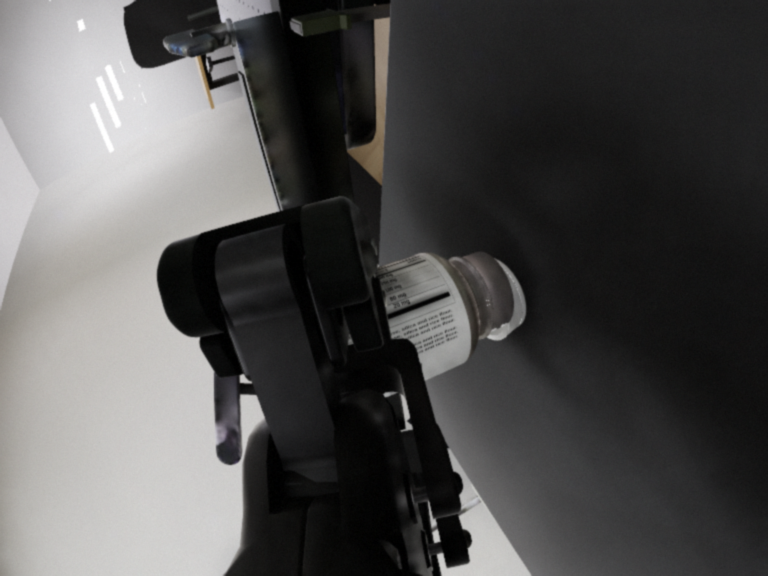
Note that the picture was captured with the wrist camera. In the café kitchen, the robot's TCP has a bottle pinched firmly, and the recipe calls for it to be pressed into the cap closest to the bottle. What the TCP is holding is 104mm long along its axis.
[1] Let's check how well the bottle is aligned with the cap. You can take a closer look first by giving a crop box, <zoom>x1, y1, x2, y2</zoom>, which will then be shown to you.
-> <zoom>380, 180, 590, 390</zoom>
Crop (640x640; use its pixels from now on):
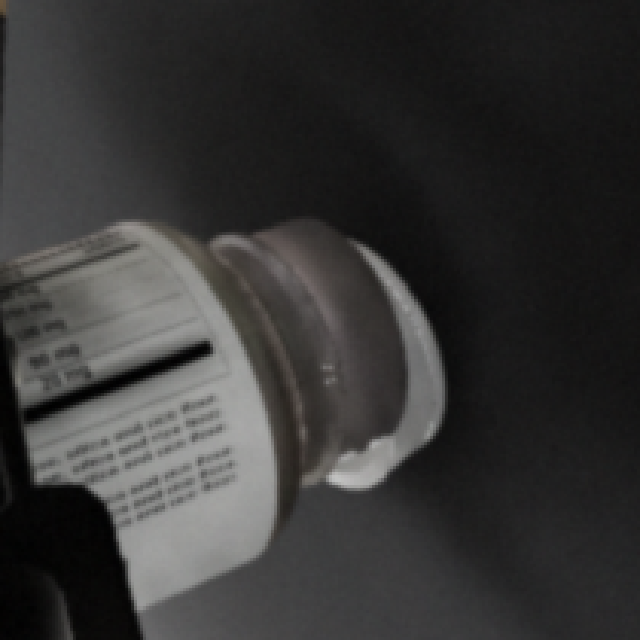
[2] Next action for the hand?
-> Tilt the bottle's tail end 5 deg toward the bottom of the picture, pivoting on its leading end. Shift the bottle 4 mm toward the bottom of the picture and 17 mm further from the camera. Then slide it straight in.
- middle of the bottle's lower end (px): (332, 333)
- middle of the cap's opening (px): (307, 375)
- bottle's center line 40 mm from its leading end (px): (91, 427)
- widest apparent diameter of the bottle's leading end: 239 px
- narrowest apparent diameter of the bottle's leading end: 122 px
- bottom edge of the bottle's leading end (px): (378, 443)
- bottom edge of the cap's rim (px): (357, 473)
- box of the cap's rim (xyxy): [242, 275, 379, 474]
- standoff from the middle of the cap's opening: 2 mm
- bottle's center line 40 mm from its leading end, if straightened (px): (102, 452)
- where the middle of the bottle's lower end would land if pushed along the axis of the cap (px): (344, 326)
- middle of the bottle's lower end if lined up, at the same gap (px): (295, 381)
